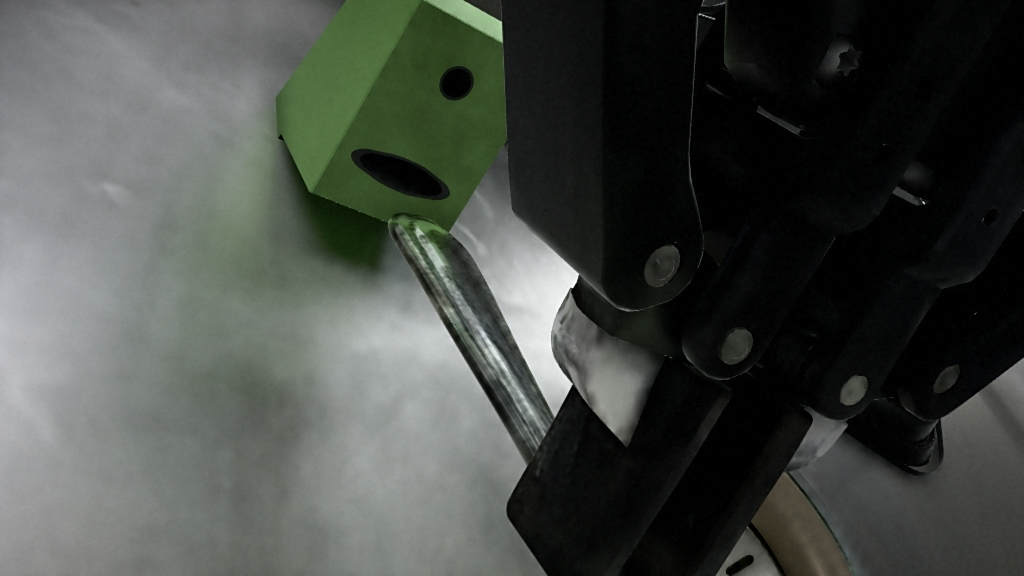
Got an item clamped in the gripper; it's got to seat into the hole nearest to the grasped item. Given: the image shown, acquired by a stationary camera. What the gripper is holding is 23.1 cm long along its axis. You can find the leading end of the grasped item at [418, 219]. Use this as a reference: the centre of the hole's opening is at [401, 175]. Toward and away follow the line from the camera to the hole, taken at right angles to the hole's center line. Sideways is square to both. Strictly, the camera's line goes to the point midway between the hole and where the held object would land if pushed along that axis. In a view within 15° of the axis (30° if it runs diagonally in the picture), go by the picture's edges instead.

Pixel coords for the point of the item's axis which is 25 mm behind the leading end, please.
[453, 282]
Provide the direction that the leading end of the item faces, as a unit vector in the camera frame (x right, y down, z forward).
[-0.35, -0.57, 0.74]
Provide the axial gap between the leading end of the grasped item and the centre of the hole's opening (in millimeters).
15.9
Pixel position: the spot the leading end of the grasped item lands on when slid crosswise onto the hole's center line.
[422, 206]
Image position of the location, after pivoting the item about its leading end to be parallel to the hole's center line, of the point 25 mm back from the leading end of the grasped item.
[454, 277]
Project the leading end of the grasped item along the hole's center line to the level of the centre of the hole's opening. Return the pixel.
[398, 187]
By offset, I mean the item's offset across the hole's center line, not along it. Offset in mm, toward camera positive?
-2.3 mm
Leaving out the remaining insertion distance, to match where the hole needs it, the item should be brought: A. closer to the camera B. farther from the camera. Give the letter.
A
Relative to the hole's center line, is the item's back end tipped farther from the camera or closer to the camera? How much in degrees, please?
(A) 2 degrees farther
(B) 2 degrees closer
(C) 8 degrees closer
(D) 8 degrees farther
A
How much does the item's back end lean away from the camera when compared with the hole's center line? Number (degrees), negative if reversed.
2
